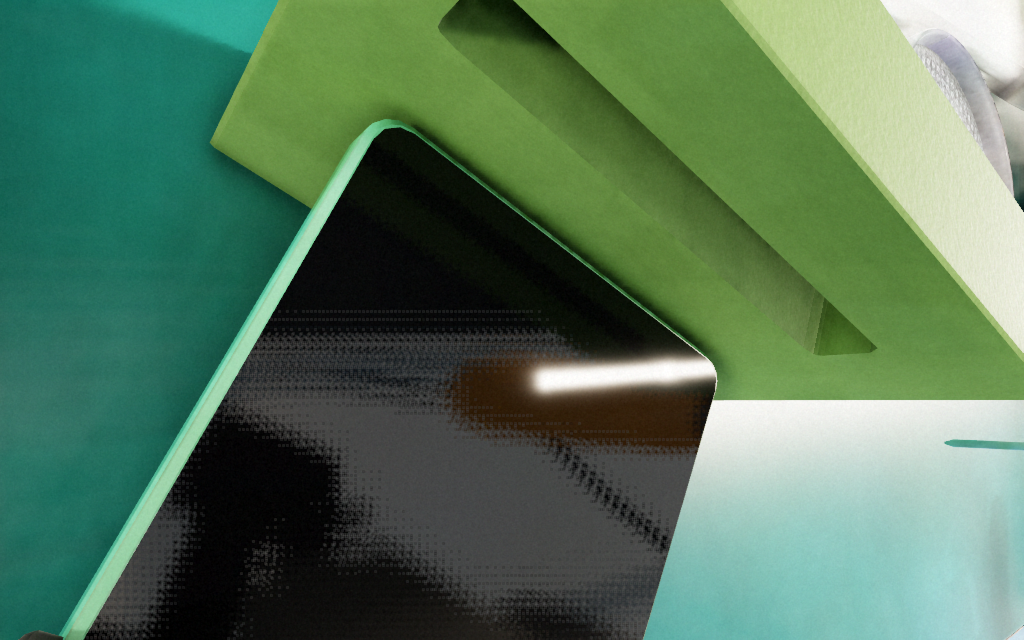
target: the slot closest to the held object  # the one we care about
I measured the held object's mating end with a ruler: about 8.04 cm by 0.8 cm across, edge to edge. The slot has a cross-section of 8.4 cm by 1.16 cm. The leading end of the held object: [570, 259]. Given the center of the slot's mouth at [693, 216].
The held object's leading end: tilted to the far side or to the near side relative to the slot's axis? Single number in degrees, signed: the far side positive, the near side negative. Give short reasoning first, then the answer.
If it were straight, the held object would be seen about 62° from end-on
It's seen about 64° from end-on
Its tail end leans 64 - 62 = 2° to the far side, so its leading end points to the near side
Answer: -2

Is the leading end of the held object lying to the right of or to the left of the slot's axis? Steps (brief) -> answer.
Leading end at [570, 259], slot at [693, 216]
Gap along the axis ≈ 1.7 mm
Pushed straight in, it lands at [573, 250]
Its miss has a component of 101.3 px left
Scale that way ≈ 6.45 px/mm
Offset = 101.3 / 6.45 = 15.7 mm
Answer: Left

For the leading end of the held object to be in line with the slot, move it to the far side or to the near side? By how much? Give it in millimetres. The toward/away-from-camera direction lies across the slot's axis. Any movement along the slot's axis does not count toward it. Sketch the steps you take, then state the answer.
Leading end at [570, 259], slot at [693, 216]
Gap along the axis ≈ 1.7 mm
Pushed straight in, it lands at [573, 250]
Its miss has a component of 67.6 px to the far side
Scale that way ≈ 3.39 px/mm
Offset = 67.6 / 3.39 = 19.9 mm
Answer: 19.9 mm to the near side

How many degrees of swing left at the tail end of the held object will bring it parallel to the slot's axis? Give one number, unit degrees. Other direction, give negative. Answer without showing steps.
-2
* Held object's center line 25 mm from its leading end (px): [517, 390]
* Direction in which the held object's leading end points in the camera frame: [0.37, -0.87, 0.33]
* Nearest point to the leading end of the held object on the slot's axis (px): [690, 226]
